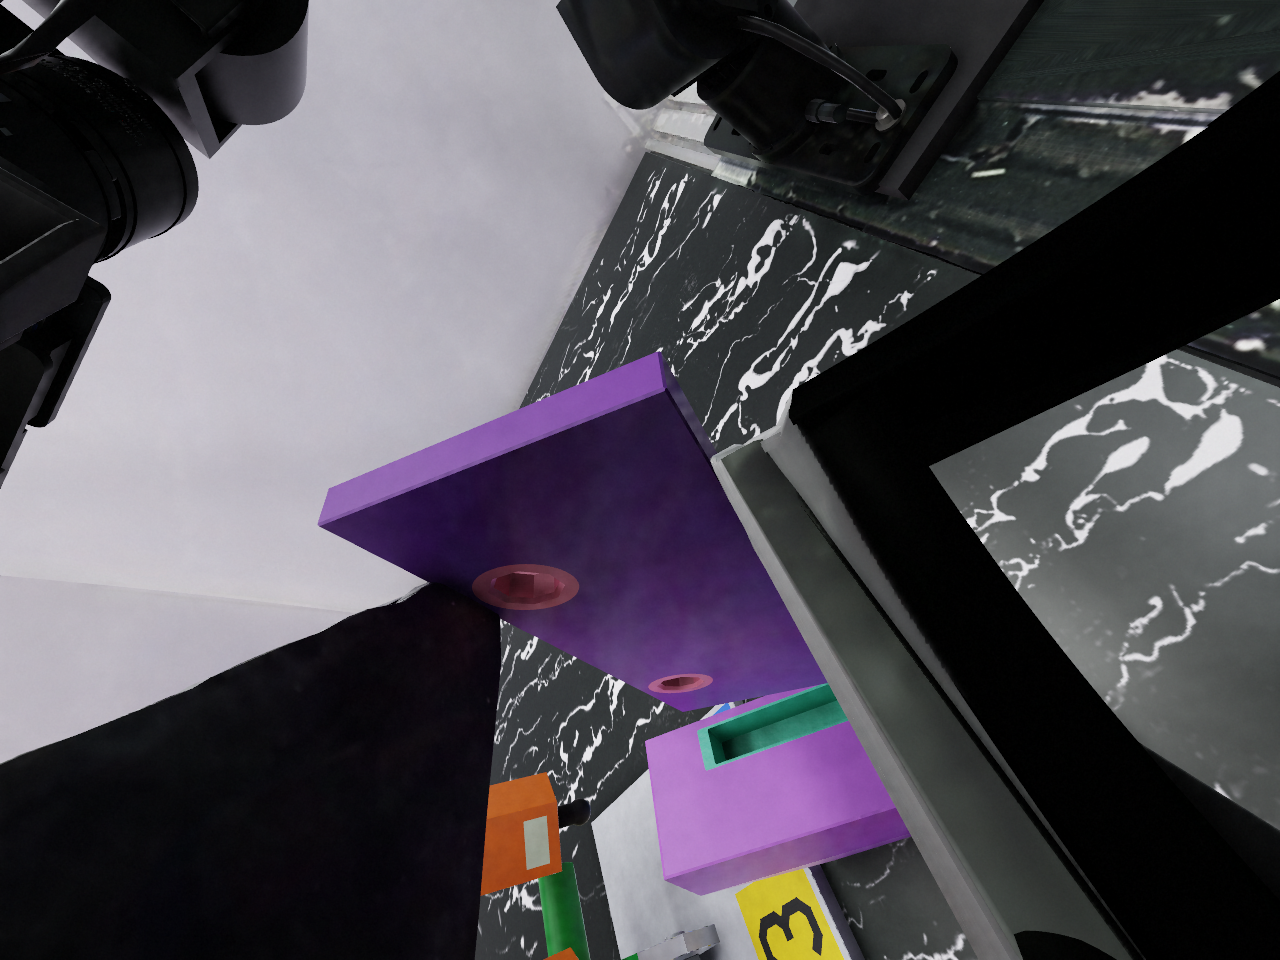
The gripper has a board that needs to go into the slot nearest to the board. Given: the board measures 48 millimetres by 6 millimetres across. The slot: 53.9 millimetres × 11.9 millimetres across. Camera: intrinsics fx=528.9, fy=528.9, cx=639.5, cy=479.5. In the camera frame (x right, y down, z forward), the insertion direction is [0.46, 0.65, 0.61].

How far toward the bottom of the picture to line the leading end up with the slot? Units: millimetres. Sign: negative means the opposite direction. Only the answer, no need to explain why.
-0.1
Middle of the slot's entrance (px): (784, 719)
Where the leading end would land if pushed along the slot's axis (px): (782, 720)
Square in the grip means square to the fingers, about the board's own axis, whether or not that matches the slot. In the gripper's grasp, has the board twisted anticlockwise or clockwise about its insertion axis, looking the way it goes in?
Clockwise
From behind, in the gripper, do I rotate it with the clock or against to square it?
against
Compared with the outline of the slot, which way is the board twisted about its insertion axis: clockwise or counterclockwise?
It's twisted clockwise.
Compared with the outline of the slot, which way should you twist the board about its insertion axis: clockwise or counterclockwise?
Twist it counterclockwise.
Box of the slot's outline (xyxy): [707, 674, 871, 764]
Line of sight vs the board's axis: 18 degrees
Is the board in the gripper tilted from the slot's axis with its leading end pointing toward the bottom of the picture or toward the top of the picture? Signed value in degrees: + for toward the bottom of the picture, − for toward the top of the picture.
-11
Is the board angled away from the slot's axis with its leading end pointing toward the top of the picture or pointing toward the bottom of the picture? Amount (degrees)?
Up, 11 degrees
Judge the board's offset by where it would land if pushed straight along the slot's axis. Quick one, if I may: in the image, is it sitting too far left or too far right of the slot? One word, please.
left
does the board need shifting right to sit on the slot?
yes
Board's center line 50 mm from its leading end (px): (700, 639)
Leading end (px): (755, 686)
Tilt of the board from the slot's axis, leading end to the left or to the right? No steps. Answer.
Left
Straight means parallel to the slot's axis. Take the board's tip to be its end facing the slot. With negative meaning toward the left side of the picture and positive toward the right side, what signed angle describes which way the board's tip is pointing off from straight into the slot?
-2°
